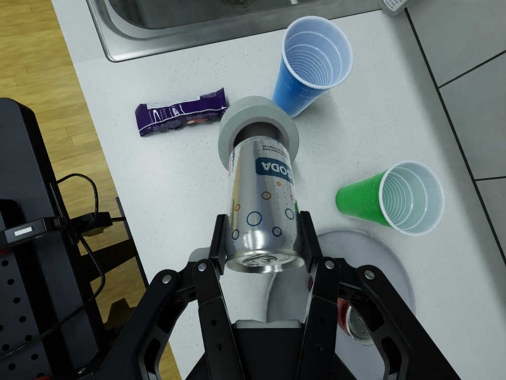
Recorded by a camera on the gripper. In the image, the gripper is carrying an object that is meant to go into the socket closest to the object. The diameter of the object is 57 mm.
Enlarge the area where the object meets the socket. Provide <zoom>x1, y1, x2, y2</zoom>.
<zoom>90, 30, 350, 290</zoom>
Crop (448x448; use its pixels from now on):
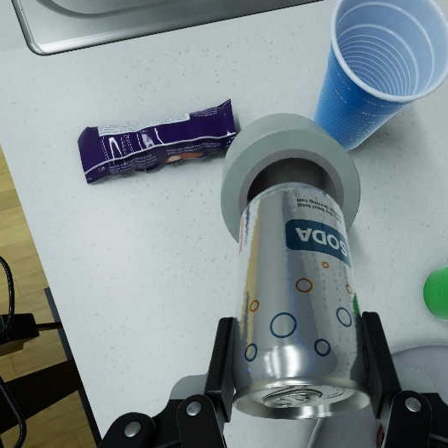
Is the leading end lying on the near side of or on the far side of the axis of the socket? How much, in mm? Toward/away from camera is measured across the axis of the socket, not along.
8.3 mm to the near side
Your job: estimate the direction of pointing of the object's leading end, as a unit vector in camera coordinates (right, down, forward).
[-0.02, -0.82, 0.57]
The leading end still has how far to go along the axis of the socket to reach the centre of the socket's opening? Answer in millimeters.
30.3 mm
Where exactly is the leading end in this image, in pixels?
x=291, y=213
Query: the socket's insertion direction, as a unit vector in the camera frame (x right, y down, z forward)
[-0.12, -0.57, 0.81]
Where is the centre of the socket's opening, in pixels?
x=292, y=203
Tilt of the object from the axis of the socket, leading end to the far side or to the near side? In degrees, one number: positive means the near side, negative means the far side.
18
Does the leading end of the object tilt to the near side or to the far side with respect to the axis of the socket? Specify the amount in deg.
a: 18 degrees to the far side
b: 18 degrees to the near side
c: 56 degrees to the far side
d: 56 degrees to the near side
b
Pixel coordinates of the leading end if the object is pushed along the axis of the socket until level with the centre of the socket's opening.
x=284, y=193
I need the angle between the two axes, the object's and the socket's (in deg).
21
